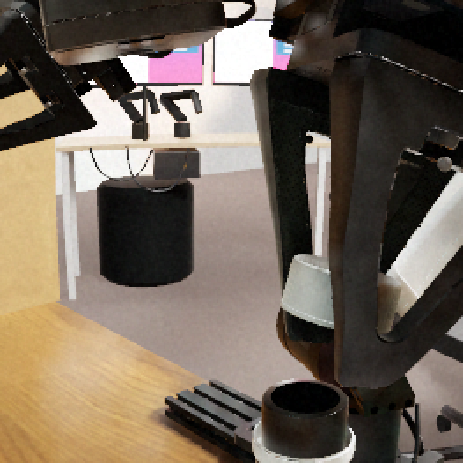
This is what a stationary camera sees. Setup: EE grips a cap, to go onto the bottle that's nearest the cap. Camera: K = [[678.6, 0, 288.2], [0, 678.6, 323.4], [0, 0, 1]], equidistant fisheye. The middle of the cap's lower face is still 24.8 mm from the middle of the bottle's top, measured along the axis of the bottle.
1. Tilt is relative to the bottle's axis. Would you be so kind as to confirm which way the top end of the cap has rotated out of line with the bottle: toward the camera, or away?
Away
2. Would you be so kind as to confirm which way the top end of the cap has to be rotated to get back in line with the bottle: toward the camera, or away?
Toward
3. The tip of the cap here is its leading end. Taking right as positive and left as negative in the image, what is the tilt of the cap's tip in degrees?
-12°
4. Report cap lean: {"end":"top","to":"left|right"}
{"end":"top","to":"right"}
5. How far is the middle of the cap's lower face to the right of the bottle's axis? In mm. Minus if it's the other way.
7.2
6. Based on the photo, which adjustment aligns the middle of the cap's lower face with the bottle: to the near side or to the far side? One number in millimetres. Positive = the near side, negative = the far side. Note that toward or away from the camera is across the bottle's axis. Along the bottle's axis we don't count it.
-1.0
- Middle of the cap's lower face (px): (335, 317)
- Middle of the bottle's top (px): (305, 396)
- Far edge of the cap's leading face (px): (333, 306)
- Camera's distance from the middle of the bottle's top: 19.3 cm
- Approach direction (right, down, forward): [-0.03, 0.93, 0.36]
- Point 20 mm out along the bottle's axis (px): (308, 331)
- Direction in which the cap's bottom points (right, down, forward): [-0.24, 0.94, 0.22]
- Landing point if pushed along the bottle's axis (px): (330, 399)
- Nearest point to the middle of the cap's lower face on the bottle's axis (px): (308, 314)
